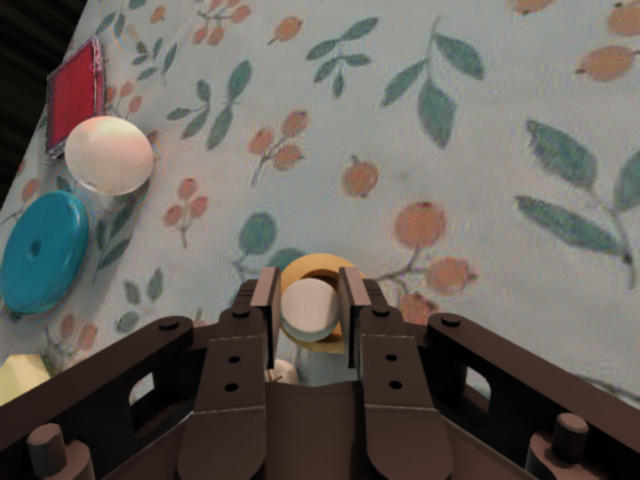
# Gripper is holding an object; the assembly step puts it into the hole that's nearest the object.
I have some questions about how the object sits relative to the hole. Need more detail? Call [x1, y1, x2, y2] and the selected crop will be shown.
[200, 210, 380, 390]
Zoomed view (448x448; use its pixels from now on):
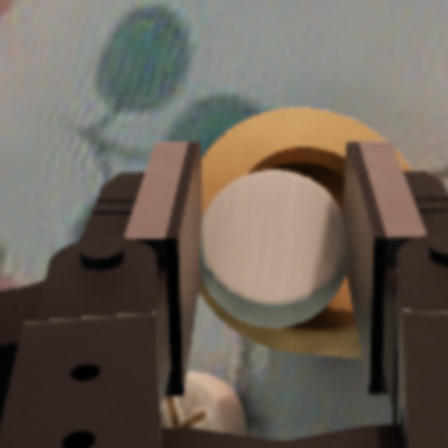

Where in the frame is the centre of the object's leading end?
[273, 259]

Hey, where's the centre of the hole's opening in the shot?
[310, 212]

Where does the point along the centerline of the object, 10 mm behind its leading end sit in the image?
[273, 235]

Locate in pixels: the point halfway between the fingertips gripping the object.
[273, 216]

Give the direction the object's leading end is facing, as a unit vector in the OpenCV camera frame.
[-0.02, 0.54, 0.84]

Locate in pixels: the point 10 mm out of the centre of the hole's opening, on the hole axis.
[320, 187]

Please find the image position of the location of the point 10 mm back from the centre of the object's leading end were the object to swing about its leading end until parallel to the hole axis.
[282, 235]

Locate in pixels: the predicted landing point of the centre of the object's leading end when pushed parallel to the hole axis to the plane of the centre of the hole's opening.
[270, 269]

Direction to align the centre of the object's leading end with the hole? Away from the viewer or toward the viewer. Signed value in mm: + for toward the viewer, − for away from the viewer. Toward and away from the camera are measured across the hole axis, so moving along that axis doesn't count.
-13

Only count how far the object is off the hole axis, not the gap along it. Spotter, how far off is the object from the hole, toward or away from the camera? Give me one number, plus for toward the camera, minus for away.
+13 mm

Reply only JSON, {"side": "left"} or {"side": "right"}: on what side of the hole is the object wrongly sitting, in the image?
{"side": "left"}

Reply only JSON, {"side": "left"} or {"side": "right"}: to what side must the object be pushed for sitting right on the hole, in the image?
{"side": "right"}

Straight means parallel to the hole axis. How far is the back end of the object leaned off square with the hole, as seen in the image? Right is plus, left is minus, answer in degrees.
-7.5°

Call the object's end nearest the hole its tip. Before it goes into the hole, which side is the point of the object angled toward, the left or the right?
It's angled toward the right.

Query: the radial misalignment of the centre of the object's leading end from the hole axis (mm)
13 mm
